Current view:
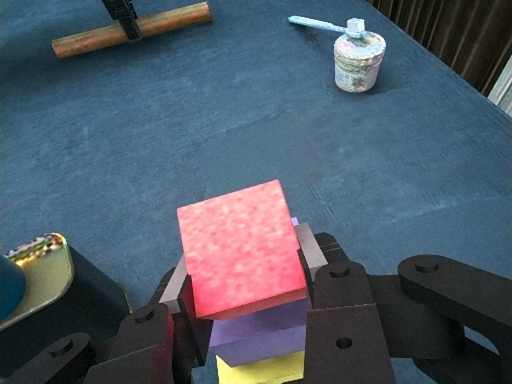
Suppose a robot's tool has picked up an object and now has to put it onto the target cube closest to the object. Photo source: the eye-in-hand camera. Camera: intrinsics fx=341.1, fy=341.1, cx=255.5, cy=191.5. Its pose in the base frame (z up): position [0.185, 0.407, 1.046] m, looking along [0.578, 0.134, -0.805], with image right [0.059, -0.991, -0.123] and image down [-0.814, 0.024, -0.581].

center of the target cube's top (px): (256,275)
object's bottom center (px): (254,264)
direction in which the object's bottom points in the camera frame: [0.13, 0.37, 0.92]
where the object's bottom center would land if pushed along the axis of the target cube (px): (259,279)

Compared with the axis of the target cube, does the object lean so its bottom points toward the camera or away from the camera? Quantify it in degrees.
13° away

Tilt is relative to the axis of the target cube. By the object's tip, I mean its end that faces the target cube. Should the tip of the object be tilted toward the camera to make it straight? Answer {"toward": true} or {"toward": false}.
{"toward": true}

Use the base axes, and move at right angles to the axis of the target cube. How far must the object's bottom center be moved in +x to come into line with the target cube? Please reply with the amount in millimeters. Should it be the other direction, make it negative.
1.9

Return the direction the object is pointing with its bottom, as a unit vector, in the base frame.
[0.24, 0.00, -0.97]

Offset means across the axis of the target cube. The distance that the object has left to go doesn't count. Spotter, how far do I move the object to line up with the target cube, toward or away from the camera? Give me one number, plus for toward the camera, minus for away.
-2.2 mm

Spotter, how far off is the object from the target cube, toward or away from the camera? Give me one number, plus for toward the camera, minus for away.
+2.2 mm

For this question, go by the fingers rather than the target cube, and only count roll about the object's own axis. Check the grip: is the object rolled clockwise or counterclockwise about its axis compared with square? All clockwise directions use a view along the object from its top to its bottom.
counterclockwise

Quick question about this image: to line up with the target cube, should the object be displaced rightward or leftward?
It should be displaced leftward.

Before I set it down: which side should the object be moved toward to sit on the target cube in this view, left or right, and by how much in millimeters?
Left, 0.7 millimeters

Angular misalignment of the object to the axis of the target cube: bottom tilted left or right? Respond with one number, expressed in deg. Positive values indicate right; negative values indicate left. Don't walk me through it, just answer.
4

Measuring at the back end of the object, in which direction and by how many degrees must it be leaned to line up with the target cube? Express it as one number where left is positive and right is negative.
-4°

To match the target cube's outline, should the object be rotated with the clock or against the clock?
with

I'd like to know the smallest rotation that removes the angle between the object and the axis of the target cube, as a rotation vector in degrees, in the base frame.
[0, 14, 0]
